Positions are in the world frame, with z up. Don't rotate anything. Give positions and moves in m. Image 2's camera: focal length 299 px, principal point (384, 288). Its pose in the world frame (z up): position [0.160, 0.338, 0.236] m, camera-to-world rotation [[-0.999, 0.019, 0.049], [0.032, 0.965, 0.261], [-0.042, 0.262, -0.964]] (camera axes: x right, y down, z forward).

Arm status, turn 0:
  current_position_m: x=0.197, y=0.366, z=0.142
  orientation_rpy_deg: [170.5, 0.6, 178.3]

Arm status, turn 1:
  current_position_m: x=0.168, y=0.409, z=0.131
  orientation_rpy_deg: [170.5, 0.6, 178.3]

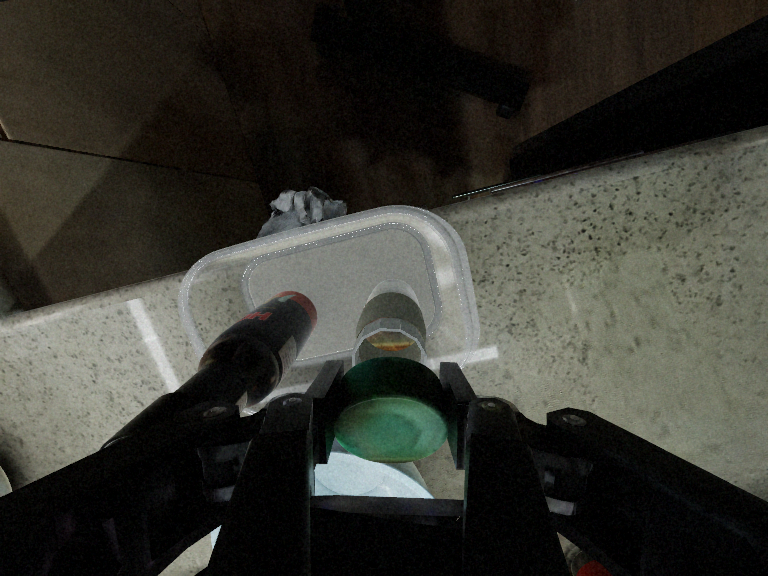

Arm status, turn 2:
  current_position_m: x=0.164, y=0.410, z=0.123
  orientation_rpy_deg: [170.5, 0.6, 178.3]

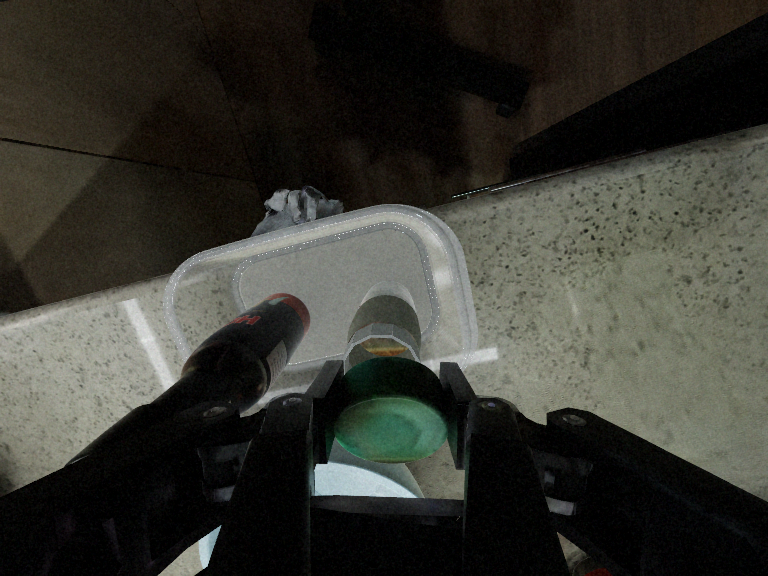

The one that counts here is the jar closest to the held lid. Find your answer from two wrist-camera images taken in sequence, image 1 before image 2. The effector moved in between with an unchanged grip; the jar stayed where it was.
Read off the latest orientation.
[170.5, 0.6, 178.3]
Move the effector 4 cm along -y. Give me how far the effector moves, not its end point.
x=0.000, y=-0.040, z=0.000
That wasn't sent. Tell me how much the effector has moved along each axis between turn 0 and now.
x=-0.033, y=0.044, z=-0.019
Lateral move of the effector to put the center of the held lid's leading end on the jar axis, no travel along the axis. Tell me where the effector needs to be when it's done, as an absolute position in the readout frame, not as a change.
x=0.169, y=0.410, z=0.123
